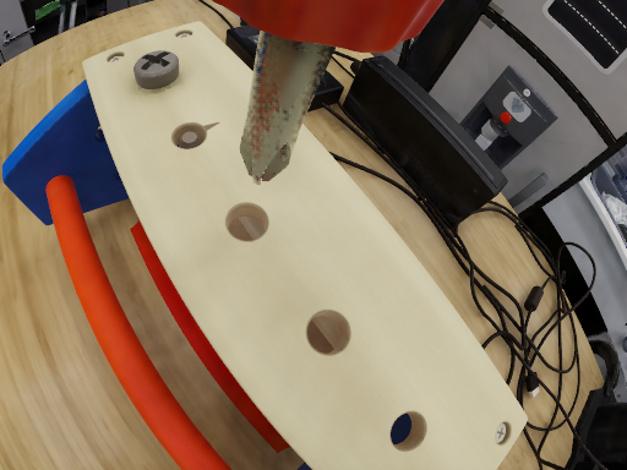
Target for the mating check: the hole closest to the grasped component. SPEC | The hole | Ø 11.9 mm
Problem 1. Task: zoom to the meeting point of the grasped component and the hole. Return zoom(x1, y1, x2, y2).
zoom(140, 80, 380, 320)
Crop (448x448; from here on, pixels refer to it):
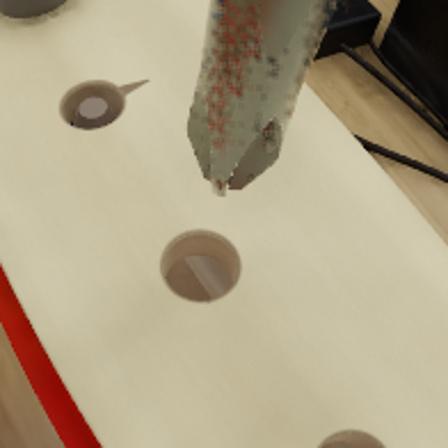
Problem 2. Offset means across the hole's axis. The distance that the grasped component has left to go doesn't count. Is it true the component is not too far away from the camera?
No
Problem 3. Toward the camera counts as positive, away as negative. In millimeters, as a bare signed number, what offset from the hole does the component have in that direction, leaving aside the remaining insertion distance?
-3.2
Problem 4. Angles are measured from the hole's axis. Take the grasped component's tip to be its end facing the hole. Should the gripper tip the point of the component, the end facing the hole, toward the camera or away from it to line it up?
Toward the camera
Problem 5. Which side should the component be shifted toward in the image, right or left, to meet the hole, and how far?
Left, 1.7 mm
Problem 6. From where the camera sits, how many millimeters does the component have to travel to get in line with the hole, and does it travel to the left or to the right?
1.7 mm, to the left
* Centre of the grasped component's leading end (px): [223, 181]
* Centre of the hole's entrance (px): [200, 264]
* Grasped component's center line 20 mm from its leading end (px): [244, 99]
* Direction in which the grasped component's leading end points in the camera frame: [-0.27, 0.25, 0.93]
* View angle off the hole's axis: 27°
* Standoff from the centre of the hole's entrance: 19.1 mm
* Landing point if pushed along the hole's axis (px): [213, 248]
